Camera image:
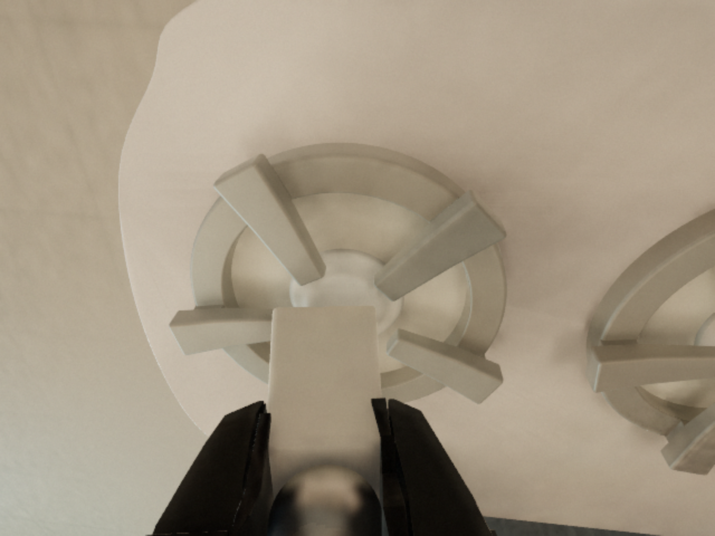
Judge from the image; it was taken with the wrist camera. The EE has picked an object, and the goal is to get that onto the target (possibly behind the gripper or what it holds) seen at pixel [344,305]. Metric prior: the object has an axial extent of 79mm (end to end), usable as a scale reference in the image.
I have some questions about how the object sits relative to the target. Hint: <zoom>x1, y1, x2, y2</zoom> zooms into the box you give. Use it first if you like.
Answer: <zoom>140, 146, 530, 536</zoom>
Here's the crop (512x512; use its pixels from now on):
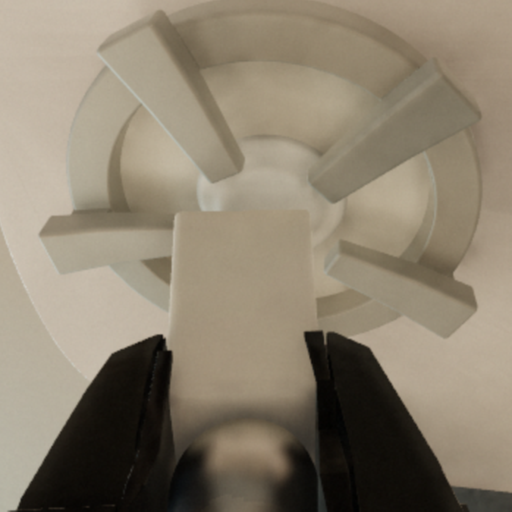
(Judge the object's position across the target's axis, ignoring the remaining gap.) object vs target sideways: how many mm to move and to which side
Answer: 4.2 mm, right
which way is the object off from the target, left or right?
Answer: left
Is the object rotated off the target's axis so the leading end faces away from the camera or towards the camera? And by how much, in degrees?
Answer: 12.1° away
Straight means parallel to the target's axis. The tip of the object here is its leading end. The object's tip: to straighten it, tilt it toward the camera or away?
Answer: Toward, by 12.1°.
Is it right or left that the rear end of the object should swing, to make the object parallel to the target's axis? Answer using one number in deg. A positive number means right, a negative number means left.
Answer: -7.0
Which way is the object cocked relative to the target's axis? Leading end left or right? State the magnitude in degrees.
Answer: 7.0° left
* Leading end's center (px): (244, 266)
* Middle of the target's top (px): (269, 209)
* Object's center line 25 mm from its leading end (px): (244, 326)
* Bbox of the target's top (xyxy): [216, 164, 324, 250]
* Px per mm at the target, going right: 3.2
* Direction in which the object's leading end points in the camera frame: [-0.07, -0.39, 0.92]
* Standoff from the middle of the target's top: 26.3 mm
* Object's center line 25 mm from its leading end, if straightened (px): (228, 340)
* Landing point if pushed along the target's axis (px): (256, 207)
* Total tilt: 13.9°
